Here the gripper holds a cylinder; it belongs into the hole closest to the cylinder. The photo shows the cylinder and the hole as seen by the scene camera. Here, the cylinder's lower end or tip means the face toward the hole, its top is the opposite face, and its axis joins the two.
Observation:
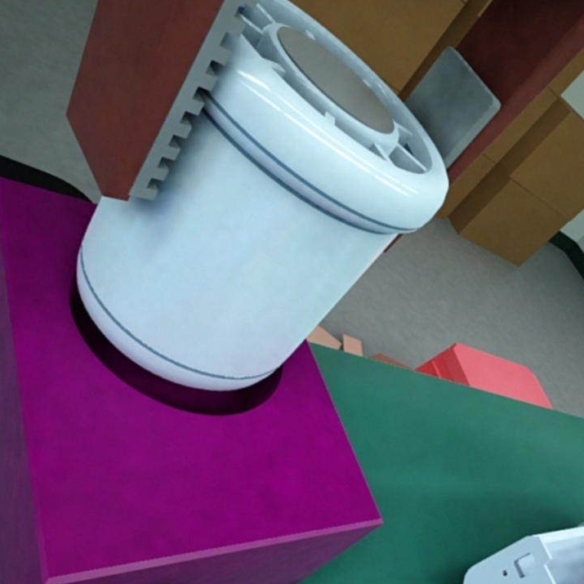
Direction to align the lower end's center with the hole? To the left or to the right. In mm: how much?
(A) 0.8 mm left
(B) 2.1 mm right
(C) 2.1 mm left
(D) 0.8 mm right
B
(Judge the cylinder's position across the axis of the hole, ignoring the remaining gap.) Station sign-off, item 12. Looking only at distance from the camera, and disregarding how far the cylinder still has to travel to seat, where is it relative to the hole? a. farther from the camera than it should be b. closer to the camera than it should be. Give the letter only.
a
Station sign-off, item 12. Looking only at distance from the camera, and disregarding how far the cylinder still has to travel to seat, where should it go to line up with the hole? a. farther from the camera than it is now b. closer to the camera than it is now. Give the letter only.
b
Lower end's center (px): (185, 311)
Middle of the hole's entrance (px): (188, 323)
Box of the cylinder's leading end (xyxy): [76, 237, 272, 394]
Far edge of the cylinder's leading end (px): (217, 265)
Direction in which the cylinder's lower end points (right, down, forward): [-0.62, 0.57, 0.54]
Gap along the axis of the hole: 1.0 mm
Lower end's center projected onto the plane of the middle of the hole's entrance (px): (183, 314)
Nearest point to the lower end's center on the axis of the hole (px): (190, 320)
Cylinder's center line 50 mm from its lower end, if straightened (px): (296, 142)
